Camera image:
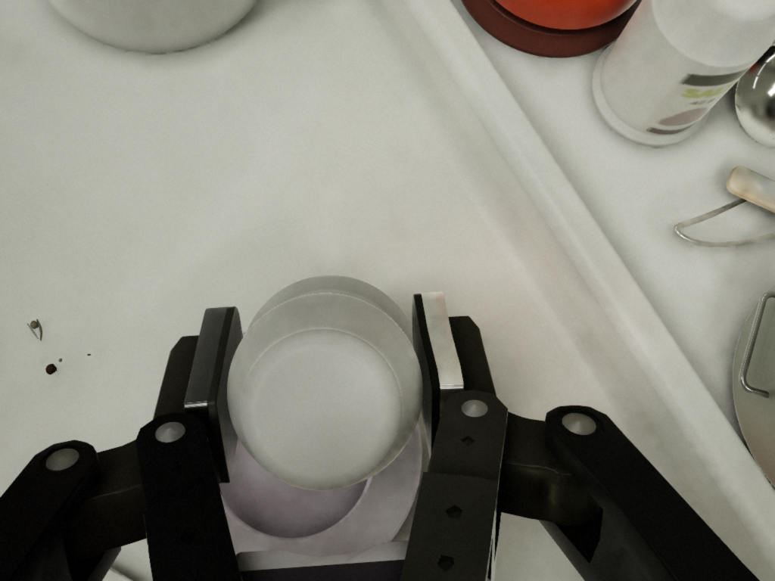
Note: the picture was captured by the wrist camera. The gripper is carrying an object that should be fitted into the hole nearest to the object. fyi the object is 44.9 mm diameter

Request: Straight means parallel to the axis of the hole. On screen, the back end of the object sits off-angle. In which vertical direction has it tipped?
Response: Down

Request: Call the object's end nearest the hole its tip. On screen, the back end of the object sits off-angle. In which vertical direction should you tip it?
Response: Up

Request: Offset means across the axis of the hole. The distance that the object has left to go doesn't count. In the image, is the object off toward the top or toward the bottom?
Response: Top

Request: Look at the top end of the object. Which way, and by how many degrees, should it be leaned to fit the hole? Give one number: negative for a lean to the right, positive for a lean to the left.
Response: -2.0°

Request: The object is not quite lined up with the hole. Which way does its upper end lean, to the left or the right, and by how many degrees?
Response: To the left, 2.0°

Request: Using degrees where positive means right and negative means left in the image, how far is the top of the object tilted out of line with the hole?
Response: -2.0°

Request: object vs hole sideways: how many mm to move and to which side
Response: 10.0 mm, left
